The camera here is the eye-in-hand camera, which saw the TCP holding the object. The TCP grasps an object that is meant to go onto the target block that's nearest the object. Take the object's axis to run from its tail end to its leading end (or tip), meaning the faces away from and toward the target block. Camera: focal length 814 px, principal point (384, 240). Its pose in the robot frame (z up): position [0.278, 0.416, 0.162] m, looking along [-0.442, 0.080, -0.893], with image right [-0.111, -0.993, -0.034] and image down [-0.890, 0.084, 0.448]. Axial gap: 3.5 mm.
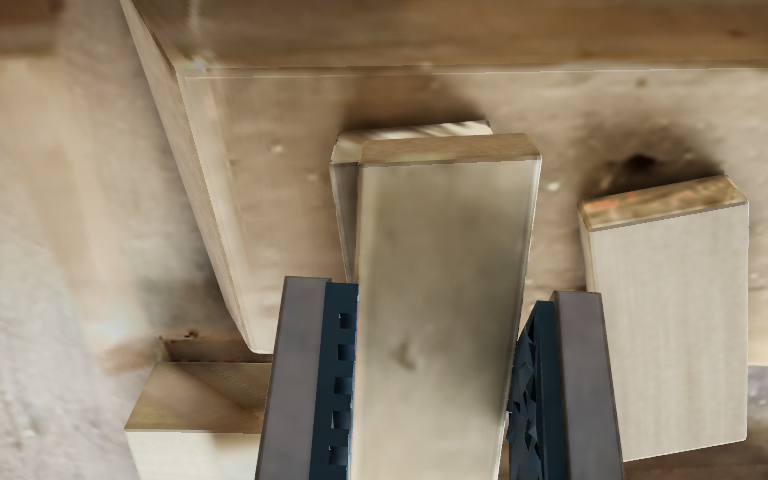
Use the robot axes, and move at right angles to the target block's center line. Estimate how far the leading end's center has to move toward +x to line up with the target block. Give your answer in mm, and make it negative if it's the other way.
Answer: +0.2
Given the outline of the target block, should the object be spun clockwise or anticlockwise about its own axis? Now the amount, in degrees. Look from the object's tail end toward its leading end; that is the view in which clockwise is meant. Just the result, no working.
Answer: anticlockwise, 9.7°
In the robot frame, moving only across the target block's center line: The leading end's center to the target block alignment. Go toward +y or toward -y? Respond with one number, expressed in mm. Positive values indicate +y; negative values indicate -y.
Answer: +0.5
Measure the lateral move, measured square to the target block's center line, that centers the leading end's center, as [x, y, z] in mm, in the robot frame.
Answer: [0.2, 0.5, 0.0]
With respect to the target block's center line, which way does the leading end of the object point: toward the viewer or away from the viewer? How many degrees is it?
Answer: away, 6.0°
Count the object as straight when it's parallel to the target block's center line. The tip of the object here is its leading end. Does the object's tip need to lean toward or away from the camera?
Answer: It needs to lean toward the camera.
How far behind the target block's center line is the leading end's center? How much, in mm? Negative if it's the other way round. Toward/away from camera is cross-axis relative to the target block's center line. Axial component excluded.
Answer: +0.1
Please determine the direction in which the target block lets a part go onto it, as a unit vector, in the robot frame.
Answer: [0.00, 0.00, -1.00]
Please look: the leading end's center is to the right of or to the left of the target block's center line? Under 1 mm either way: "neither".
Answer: neither
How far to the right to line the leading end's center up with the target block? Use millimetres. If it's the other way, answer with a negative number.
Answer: -0.5
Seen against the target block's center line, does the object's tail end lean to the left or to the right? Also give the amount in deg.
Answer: right, 1.2°
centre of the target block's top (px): (426, 290)
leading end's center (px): (430, 302)
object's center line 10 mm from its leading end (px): (432, 333)
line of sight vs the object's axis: 25.0°
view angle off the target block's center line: 30.1°
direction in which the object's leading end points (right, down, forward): [0.02, -0.35, 0.94]
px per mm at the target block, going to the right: 6.5
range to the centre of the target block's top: 12.5 cm
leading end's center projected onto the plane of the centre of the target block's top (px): (430, 290)
